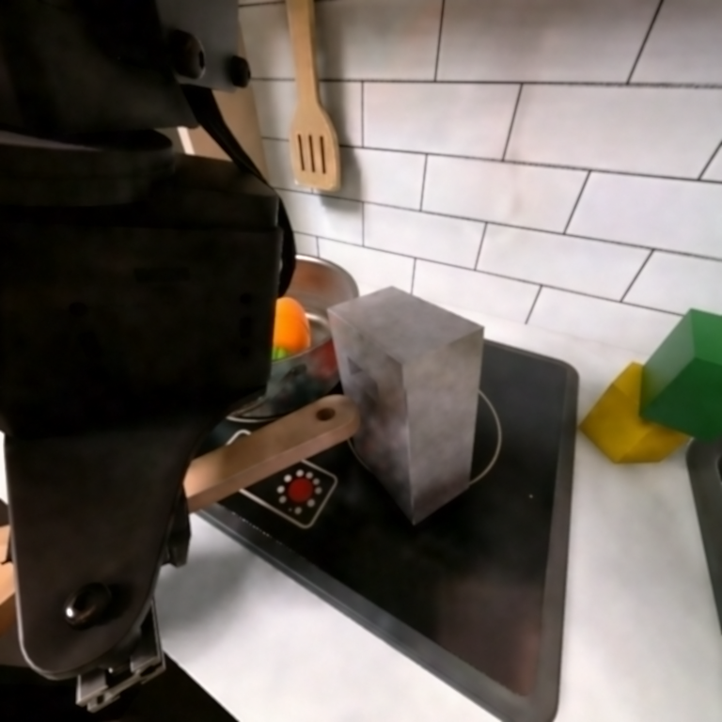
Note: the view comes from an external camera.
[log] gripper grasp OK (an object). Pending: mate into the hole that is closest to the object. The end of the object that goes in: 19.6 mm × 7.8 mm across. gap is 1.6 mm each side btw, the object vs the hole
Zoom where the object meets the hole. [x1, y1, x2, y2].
[140, 240, 430, 530]
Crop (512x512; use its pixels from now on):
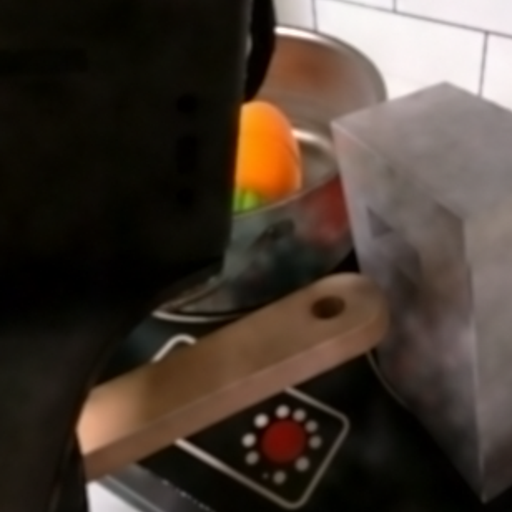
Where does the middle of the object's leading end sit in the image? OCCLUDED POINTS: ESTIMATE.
(381,295)
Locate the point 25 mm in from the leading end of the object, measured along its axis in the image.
(279,344)
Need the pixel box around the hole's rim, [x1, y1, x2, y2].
[365, 203, 424, 292]
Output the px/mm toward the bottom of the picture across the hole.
4.6
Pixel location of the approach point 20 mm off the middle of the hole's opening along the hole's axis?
(310,284)
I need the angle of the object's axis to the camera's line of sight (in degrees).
72
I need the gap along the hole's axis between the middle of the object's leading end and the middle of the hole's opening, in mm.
4.9
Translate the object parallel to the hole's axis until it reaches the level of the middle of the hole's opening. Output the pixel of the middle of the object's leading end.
(399,286)
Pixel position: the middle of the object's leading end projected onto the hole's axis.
(374,255)
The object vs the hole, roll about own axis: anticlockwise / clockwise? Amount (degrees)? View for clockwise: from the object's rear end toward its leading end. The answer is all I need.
1 degree anticlockwise
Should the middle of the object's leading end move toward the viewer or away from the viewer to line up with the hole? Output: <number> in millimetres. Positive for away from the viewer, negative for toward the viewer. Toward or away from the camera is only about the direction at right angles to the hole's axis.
-8.2
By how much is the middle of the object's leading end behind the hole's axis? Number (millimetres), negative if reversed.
8.2
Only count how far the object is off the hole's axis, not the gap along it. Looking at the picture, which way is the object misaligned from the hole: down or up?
Down
